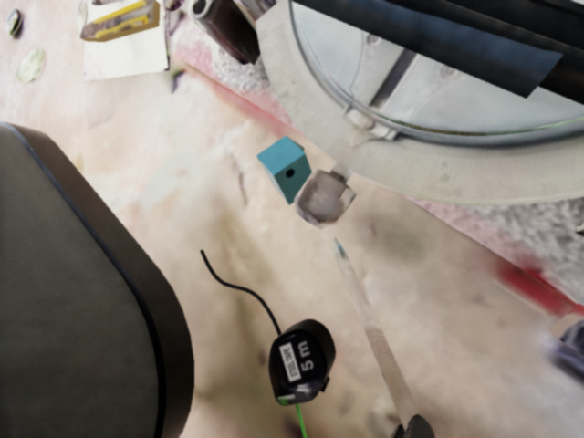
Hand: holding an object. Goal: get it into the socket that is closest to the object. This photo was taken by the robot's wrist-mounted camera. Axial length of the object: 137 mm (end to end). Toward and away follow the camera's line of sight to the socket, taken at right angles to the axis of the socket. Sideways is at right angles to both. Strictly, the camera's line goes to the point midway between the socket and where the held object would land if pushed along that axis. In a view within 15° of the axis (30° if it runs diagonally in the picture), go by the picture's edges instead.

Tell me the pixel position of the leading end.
(333, 239)
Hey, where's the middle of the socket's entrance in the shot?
(290, 173)
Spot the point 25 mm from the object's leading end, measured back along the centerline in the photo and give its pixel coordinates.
(343, 261)
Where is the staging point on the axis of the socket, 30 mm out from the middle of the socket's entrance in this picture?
(307, 191)
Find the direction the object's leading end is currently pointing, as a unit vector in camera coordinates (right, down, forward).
[-0.14, -0.54, 0.83]
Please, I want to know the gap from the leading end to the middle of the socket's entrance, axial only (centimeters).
8.1
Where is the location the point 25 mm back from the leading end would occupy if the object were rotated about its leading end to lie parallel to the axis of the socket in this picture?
(354, 262)
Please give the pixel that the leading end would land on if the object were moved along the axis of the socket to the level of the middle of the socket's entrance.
(283, 181)
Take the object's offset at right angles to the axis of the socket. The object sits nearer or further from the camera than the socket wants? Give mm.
Further, 2 mm.
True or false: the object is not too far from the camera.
False
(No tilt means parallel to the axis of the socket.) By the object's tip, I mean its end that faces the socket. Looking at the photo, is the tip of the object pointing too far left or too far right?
It's pointing too far right.
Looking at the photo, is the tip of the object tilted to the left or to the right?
To the right.
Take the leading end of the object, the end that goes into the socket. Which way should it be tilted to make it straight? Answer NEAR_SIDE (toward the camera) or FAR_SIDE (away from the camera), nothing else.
NEAR_SIDE
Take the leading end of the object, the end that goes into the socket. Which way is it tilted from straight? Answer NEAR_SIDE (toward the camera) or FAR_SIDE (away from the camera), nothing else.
FAR_SIDE
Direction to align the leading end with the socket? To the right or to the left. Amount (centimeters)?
1.0 cm right
